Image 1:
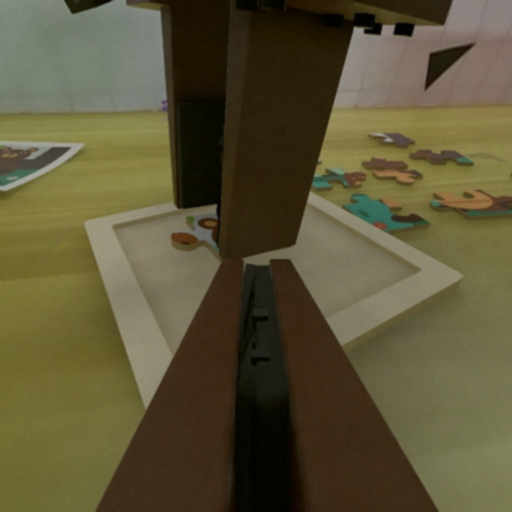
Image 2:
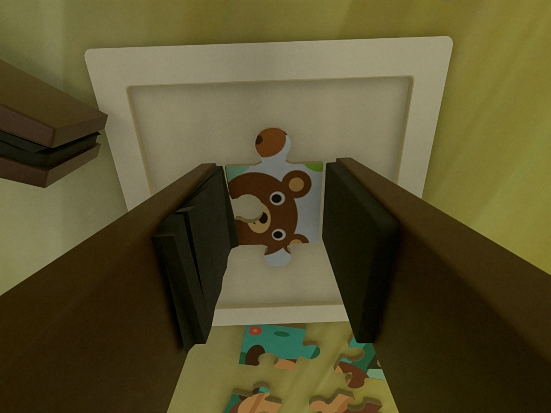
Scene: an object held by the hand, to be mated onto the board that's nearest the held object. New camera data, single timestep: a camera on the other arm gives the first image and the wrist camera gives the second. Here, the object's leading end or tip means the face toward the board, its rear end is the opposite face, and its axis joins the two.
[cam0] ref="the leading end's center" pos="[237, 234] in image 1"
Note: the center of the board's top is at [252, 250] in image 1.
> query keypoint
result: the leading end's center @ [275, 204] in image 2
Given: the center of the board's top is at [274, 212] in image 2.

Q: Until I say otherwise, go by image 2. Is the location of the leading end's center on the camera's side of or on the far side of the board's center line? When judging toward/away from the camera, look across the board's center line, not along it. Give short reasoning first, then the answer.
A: Image 2: leading end at [275, 204], board at [274, 212]
Image 1: leading end at [237, 234], board at [252, 250]
Let g be the gap along the axis, d the offset away from image 2's camera, and s the offset to the right in image 2
s ≈ 0.4 mm
In image 2 it looks -2.6 mm out along the axis: 0.37 g + 0.93 d - 0.01 s = -2.6
In image 1 it looks 5.8 mm out along the axis: 0.83 g + 0.29 d + 0.47 s = 5.8
Solving: g = 9.0 mm, d = -6.4 mm
=> camera's side

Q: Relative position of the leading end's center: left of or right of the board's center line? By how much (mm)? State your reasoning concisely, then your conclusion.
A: Leading end at [275, 204], board at [274, 212]
Gap along the axis ≈ 9.0 mm
Pushed straight on, it lands at [275, 196]
Its miss has a component of 1.0 px right
Scale that way ≈ 2.64 px/mm
Offset = 1.0 / 2.64 = 0.4 mm
=> right, 0.4 mm

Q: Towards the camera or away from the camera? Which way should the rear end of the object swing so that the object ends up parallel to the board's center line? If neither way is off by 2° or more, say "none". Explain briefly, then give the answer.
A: Leading end at [275, 204]
10 mm back along its center line: [275, 220]
If it were straight, that would be at [276, 216]
The difference has a component of 4.0 px away from the camera
At about 3.12 px/mm, that's 4.0 / 3.12 = 1.3 mm
Its rear end leans asin(1.3 / 10) = 7° that way, so its leading end points towards the camera
=> towards
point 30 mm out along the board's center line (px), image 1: [253, 177]
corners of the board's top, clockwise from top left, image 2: [128, 86], [410, 76], [375, 299], [180, 306]
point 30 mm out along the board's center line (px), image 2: [276, 255]
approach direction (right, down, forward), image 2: [-0.02, -0.35, 0.94]
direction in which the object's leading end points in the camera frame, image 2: [0.00, -0.46, 0.89]
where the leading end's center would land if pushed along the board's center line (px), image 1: [237, 254]

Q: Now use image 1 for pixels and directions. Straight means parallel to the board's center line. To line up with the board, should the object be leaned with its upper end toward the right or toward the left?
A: Its upper end should be leaned toward the left.

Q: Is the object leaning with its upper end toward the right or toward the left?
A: Its upper end is leaning toward the right.
